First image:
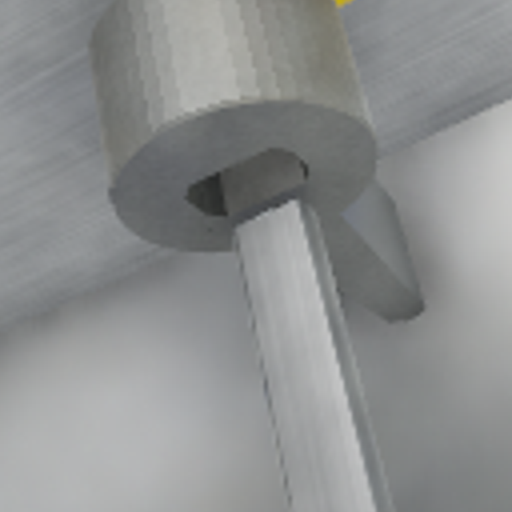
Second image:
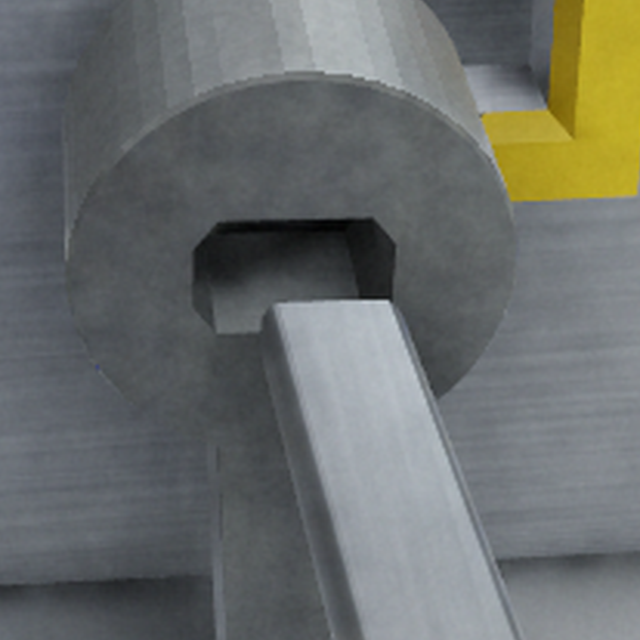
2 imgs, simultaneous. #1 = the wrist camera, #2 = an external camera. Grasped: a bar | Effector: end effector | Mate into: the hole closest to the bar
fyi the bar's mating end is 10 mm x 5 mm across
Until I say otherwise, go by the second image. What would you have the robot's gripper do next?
Swing the bar's back end 3° to the left and 5° further from the camera, pivoting on its leading end. Shift the bar 2 mm to the left. Then push it straight in.
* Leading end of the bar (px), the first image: (272, 216)
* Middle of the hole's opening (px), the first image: (248, 183)
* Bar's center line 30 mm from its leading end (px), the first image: (325, 445)
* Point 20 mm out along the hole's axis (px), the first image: (280, 330)
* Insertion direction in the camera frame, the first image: [-0.22, -0.85, 0.48]
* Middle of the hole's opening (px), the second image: (293, 276)
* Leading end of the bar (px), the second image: (328, 323)
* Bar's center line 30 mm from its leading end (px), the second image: (407, 577)
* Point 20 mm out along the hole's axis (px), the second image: (325, 446)
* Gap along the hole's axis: 5 mm
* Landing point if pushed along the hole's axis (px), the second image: (319, 281)
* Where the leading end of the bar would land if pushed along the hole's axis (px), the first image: (263, 179)

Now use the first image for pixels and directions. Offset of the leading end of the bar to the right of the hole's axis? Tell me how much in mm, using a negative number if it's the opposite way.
2

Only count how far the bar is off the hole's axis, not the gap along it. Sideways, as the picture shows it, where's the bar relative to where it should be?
Too far right
